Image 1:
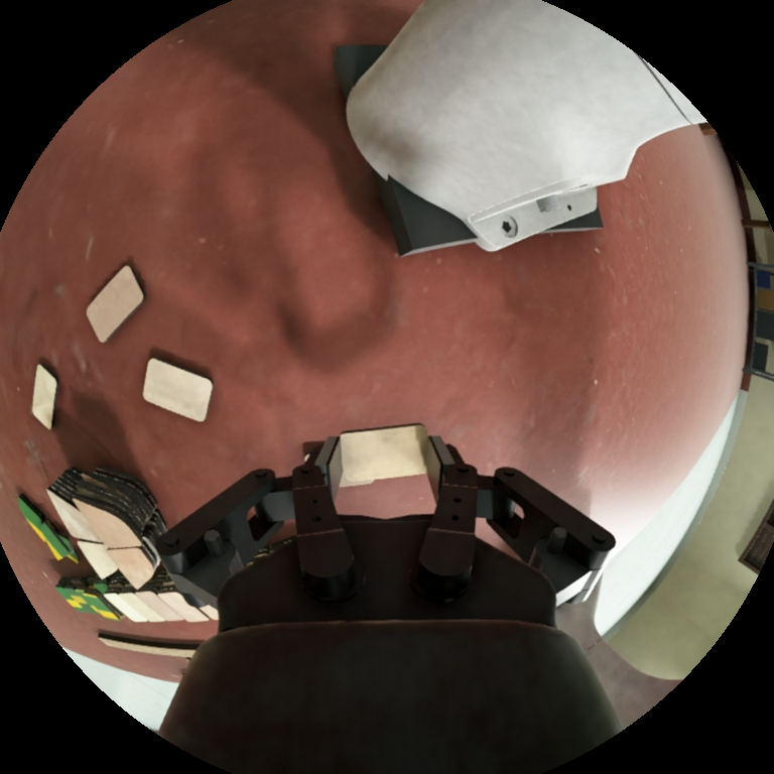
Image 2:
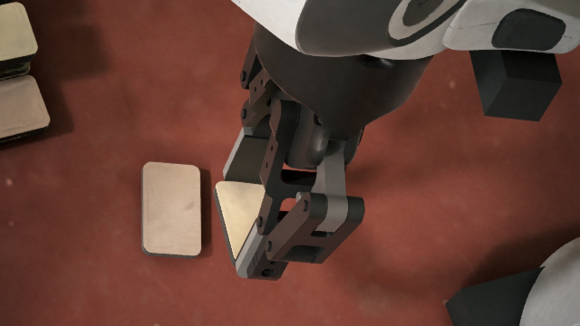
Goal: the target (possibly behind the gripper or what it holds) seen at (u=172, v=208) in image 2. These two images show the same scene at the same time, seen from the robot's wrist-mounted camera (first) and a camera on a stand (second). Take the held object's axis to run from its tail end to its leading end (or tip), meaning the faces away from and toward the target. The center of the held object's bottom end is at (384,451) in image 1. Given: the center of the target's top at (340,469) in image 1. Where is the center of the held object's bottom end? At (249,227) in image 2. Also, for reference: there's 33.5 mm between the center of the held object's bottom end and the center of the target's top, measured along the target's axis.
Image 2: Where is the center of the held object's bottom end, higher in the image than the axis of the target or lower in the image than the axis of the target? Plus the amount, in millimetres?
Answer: lower, 19.9 mm

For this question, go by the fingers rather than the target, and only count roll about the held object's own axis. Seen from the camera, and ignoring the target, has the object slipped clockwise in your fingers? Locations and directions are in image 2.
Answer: No

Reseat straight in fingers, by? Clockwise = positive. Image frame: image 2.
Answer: +6.4°

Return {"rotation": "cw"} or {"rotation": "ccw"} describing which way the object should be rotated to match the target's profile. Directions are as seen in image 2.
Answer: {"rotation": "cw"}

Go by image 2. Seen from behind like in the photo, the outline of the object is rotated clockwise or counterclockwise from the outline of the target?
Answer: counterclockwise

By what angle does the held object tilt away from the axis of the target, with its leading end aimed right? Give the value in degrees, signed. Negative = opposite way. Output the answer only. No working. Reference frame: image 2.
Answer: -4.6

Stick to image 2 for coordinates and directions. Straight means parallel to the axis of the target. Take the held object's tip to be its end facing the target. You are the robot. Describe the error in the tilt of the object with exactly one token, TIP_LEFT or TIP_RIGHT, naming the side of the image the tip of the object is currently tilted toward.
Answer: TIP_LEFT

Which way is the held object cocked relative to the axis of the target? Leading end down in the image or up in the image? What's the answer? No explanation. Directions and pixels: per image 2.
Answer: down

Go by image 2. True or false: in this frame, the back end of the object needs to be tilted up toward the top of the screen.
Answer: False
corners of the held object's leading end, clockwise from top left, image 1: (337,431), (425,421), (428,468), (346,477)
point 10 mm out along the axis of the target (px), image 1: (342,477)
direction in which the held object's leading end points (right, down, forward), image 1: [-0.01, -0.17, 0.99]
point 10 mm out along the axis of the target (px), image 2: (177,200)
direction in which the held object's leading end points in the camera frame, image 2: [-0.34, 0.61, 0.72]
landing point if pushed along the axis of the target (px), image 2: (231,252)
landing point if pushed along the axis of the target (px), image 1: (370,428)

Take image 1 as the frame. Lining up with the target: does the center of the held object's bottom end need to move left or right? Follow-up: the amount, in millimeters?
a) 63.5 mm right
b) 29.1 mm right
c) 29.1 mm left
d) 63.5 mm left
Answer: c

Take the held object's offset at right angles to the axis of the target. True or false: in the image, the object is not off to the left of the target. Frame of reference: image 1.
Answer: True
